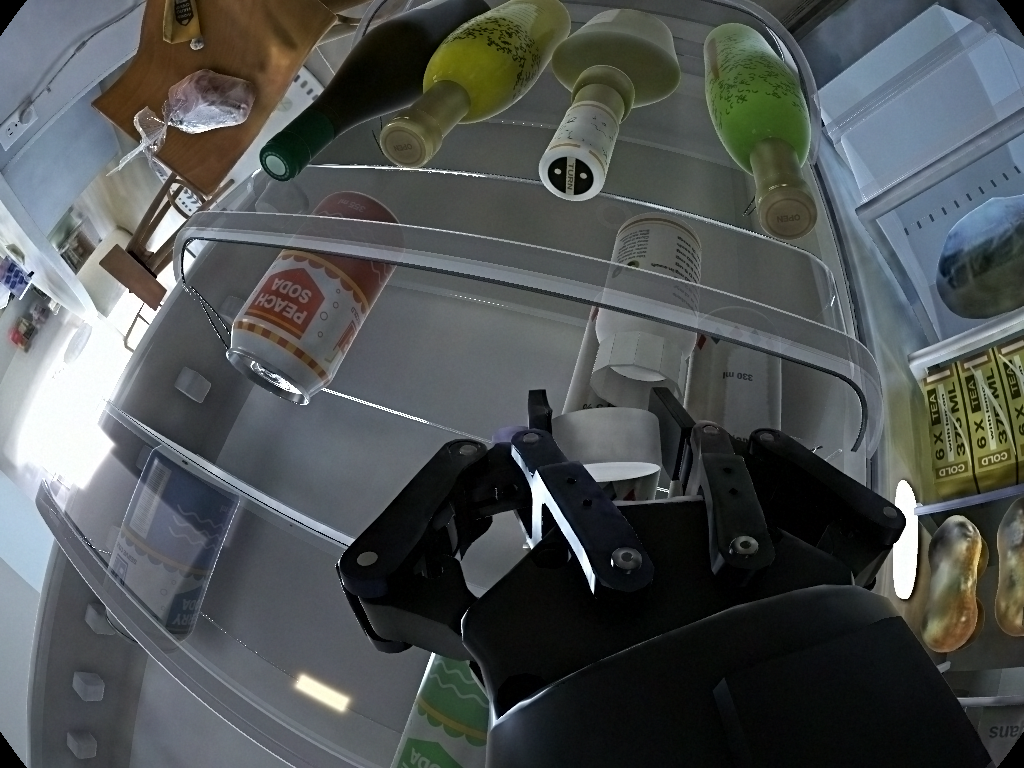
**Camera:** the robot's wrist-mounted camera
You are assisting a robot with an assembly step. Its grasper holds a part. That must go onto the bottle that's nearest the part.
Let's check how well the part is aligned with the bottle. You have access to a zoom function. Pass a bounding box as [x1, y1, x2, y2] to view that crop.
[520, 250, 760, 490]
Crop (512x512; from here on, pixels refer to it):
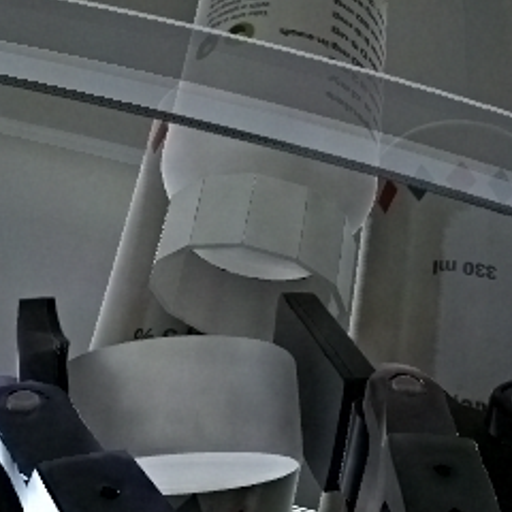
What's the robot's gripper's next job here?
Swing the part's tail end 17 deg left and 6 deg to the near side, pivoting on its leading end. Move the part 10 mm right. Then slide it straight on.
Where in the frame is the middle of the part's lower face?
[173, 374]
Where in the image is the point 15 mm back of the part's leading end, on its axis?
[178, 456]
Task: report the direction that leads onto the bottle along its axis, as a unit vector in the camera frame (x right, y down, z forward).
[0.31, -0.86, 0.41]
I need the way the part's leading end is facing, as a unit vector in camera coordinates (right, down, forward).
[0.00, -0.93, 0.37]
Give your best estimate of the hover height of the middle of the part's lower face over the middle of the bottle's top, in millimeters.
18 mm
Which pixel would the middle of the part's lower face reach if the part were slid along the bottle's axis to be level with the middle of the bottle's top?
[194, 289]
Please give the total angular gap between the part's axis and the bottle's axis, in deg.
19 deg
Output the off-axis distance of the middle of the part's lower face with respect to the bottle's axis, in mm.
10 mm
